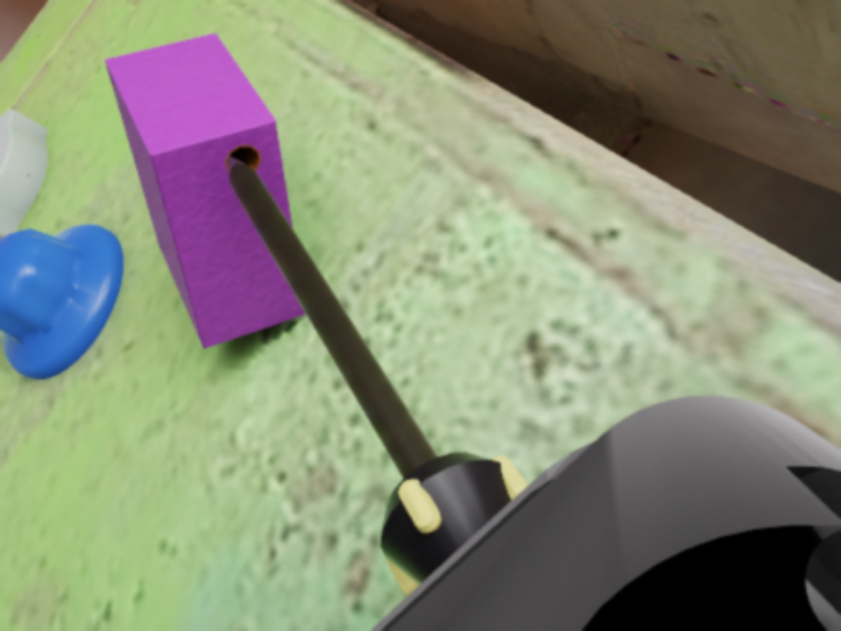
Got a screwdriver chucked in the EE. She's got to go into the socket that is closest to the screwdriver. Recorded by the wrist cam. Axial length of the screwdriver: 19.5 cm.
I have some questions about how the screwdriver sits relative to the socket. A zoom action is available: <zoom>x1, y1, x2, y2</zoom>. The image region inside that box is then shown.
<zoom>90, 40, 300, 250</zoom>
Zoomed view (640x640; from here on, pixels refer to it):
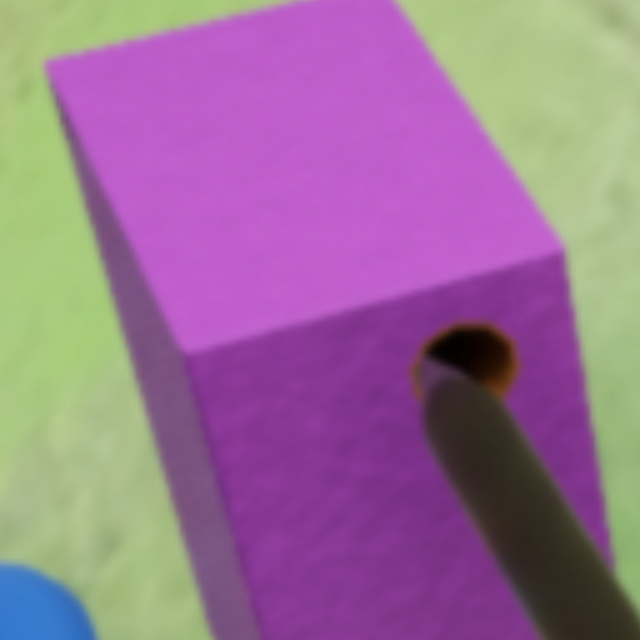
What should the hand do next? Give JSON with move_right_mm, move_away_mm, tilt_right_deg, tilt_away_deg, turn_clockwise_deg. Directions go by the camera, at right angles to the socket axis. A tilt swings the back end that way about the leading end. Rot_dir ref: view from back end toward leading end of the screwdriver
{"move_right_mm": 2.0, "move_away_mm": 8.1, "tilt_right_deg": -1, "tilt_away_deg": 1, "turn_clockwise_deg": 0}
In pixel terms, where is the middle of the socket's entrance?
(465, 370)
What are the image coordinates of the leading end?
(420, 351)
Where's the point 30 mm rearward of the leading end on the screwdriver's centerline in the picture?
(565, 588)
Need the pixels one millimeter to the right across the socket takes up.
13.8
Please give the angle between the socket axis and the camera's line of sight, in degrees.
35°
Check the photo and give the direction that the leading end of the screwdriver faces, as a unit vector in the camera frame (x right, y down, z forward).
[-0.44, -0.60, 0.67]
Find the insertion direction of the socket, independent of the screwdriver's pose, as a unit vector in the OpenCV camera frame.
[-0.43, -0.62, 0.66]
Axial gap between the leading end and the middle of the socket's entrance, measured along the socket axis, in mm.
7.0 mm
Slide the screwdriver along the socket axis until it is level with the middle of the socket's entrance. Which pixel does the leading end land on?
(391, 301)
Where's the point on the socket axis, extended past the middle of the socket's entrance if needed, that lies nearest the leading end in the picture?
(495, 419)
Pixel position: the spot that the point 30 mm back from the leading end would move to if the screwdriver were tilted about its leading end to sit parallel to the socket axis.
(564, 595)
